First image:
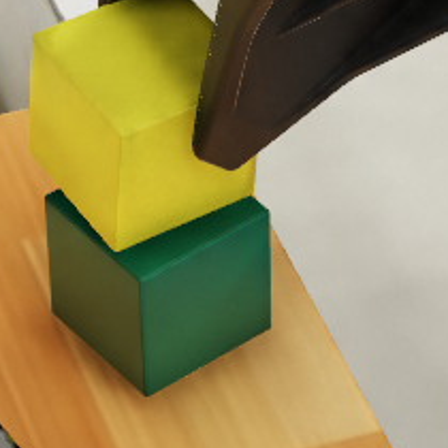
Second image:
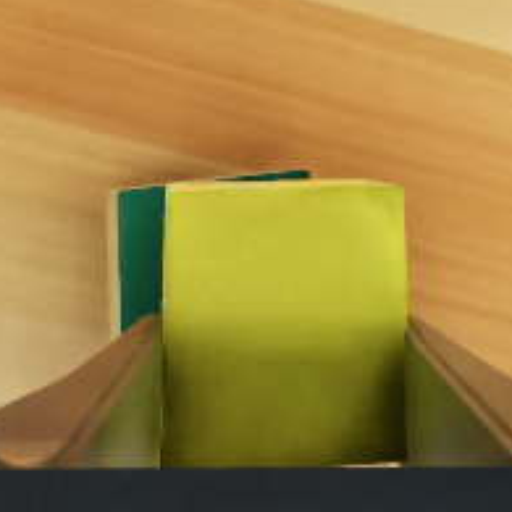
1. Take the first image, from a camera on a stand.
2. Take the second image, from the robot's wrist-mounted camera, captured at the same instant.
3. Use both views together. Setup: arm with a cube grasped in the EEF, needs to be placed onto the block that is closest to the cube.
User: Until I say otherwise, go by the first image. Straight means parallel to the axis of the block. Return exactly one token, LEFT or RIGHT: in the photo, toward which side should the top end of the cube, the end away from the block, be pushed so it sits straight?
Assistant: LEFT

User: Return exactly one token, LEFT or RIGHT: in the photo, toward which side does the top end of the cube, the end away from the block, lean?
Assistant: RIGHT

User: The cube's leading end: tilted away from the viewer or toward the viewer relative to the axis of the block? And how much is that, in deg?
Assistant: Away, 3°

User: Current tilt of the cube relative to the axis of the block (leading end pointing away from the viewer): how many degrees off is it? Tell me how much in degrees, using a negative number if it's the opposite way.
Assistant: 3

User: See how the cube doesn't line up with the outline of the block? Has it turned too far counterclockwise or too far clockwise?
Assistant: clockwise

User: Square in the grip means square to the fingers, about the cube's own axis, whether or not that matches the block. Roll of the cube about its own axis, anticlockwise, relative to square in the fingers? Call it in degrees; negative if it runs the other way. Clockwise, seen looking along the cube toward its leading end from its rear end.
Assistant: 1

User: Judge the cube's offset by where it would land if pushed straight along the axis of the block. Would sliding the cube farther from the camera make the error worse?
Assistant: Yes

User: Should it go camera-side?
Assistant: Yes.

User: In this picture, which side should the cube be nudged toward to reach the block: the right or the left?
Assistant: It should be nudged toward the right.

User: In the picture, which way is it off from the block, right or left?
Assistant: left
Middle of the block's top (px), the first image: (156, 202)
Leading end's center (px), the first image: (140, 173)
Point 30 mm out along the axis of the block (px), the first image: (152, 72)
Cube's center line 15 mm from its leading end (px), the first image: (144, 112)
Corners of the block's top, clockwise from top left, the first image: (41, 193), (172, 126), (272, 211), (139, 281)
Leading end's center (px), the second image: (266, 293)
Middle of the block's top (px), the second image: (222, 289)
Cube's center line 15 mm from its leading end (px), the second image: (276, 308)
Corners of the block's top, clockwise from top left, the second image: (116, 188), (312, 168), (330, 392), (121, 424)
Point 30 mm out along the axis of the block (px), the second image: (257, 310)
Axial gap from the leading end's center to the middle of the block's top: 0.20 cm
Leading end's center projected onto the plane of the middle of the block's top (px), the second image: (264, 292)
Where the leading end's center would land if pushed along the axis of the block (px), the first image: (141, 181)
